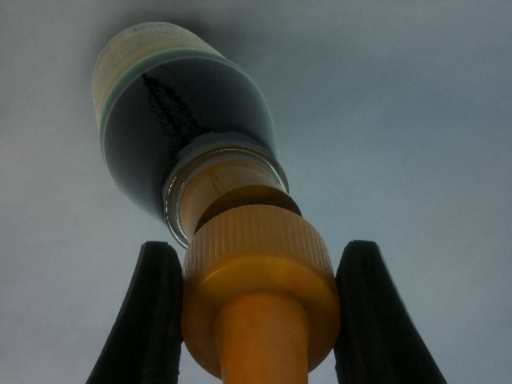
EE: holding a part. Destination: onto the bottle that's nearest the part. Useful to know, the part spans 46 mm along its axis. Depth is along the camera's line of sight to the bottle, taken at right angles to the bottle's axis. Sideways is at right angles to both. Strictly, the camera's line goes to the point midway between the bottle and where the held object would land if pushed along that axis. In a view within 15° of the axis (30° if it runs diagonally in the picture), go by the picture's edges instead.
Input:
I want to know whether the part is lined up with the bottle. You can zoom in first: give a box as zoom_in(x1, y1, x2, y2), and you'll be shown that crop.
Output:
zoom_in(120, 84, 420, 384)
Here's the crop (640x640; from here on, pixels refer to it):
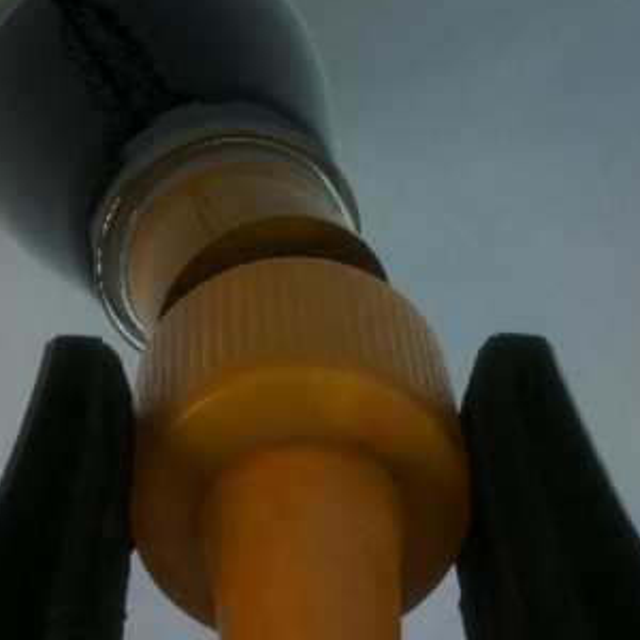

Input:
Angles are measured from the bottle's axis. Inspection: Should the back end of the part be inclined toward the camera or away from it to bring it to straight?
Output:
The back end should be inclined 7° away from the camera.

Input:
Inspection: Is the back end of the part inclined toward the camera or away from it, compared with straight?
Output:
The back end is inclined 7° toward the camera.

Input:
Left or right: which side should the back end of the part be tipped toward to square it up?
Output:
Right

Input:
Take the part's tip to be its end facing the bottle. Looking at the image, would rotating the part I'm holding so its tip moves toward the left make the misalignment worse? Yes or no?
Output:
No

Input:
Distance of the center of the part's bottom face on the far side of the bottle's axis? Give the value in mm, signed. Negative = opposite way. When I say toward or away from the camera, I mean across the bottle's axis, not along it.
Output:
5
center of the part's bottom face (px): x=292, y=397
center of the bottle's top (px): x=277, y=329
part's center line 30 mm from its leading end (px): x=307, y=597
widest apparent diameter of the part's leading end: 314 px
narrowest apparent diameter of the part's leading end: 271 px
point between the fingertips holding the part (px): x=299, y=393
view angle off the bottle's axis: 33 degrees
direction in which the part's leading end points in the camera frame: [-0.04, -0.39, 0.92]
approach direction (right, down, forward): [-0.29, -0.39, 0.87]
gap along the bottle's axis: 5 mm
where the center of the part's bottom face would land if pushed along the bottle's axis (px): x=278, y=373
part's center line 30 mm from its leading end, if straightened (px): x=403, y=592
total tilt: 15 degrees
